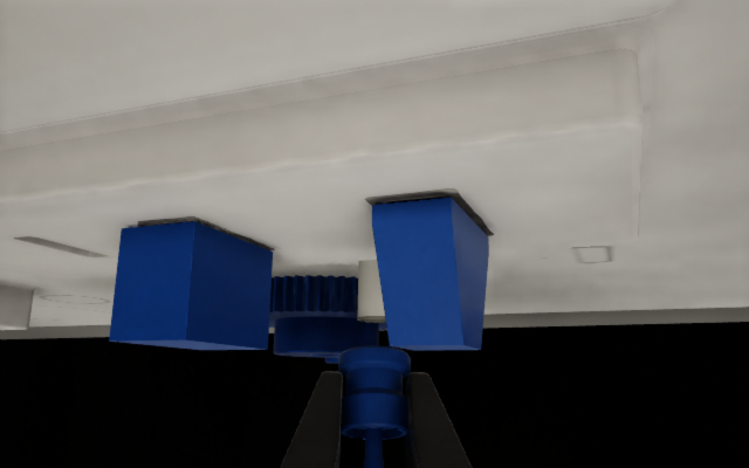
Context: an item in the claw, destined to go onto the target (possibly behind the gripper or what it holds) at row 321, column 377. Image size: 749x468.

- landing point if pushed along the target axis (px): [375, 320]
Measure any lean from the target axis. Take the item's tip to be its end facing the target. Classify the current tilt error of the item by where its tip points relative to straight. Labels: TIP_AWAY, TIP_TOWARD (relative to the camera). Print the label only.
TIP_AWAY
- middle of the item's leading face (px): [374, 356]
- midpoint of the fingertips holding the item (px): [379, 376]
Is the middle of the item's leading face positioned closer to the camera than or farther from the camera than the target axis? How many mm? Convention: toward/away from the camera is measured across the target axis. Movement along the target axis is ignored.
Can't tell exactly from this view: somewhere between 7.0 mm closer and 3.0 mm farther. I'd look again from closer, or from another side.
